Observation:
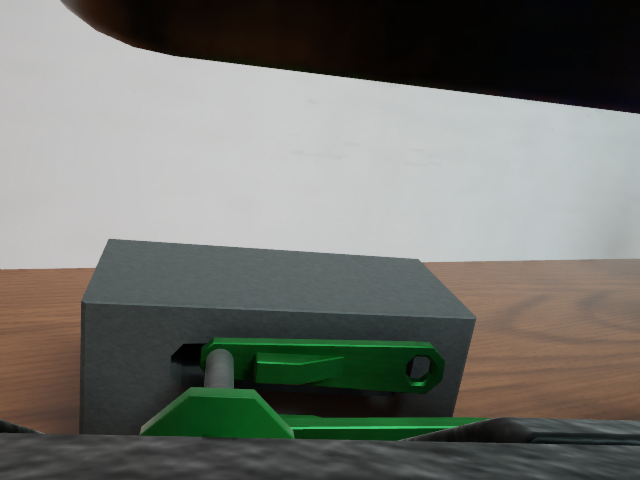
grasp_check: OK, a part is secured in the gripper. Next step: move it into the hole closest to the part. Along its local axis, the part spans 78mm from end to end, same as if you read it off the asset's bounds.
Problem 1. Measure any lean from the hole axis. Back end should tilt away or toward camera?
away

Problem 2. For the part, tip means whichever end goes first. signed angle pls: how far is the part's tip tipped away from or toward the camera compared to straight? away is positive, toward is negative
+7°

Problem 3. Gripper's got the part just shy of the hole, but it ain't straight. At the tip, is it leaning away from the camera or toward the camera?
Away

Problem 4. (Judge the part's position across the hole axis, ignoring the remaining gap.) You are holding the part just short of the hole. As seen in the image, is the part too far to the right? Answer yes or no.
Yes

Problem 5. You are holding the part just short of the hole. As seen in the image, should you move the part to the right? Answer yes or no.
No

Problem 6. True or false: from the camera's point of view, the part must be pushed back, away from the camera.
True
